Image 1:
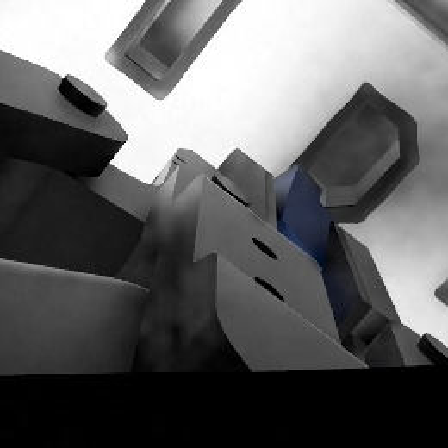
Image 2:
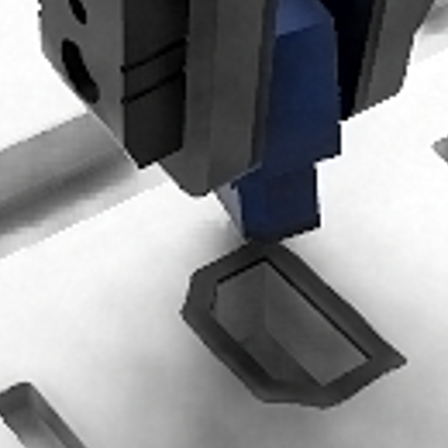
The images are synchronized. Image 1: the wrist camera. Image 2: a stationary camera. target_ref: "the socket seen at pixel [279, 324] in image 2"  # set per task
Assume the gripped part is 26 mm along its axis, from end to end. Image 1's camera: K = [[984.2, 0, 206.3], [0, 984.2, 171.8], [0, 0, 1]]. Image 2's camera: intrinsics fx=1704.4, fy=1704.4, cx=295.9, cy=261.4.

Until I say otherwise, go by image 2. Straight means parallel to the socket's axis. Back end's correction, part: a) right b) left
a
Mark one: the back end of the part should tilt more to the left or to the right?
right
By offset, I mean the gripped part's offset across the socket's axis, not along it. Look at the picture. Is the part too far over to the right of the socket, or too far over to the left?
left
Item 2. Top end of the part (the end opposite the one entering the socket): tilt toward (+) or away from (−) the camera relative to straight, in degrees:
-4°
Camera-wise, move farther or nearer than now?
Nearer
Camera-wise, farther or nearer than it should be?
Farther
